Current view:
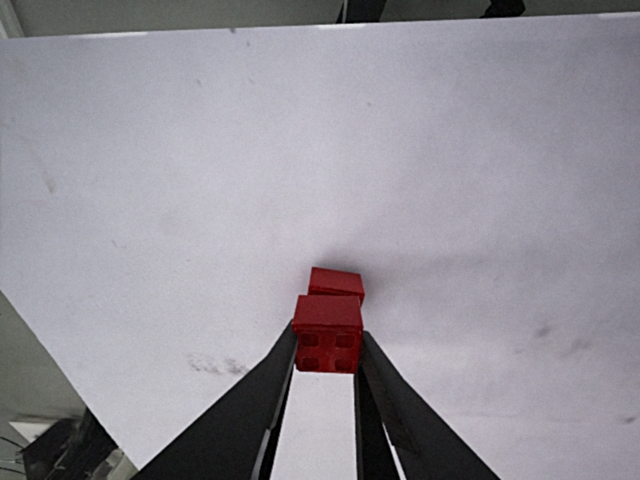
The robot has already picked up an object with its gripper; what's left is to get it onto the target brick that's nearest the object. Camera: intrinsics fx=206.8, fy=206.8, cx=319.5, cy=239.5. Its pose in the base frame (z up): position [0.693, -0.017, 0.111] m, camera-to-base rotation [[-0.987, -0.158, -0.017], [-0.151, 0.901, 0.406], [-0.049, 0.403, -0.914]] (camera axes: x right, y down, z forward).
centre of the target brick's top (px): (332, 313)
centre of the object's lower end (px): (327, 318)
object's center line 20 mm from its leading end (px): (327, 351)
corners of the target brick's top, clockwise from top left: (310, 289), (363, 297), (352, 335), (303, 328)
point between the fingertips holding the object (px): (328, 333)
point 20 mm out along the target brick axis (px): (332, 344)
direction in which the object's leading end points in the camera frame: [0.05, -0.41, 0.91]
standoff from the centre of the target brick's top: 3.4 mm
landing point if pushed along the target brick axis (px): (327, 313)
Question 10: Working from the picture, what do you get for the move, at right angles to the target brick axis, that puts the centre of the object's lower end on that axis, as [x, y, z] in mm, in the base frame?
[-2.4, -0.4, 0.0]
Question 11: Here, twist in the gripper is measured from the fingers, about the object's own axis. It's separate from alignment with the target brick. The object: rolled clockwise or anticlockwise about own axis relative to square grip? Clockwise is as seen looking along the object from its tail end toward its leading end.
anticlockwise
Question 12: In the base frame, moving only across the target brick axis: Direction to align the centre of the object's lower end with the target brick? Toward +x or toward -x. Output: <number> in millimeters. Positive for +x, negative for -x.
-2.4
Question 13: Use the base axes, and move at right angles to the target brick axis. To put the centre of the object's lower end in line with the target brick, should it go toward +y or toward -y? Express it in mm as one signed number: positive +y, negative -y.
-0.4
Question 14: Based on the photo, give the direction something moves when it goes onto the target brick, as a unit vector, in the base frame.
[0.00, 0.00, -1.00]
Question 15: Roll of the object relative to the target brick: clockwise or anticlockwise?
anticlockwise
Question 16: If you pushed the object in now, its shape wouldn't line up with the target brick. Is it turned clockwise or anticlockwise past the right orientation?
It's turned anticlockwise past it.
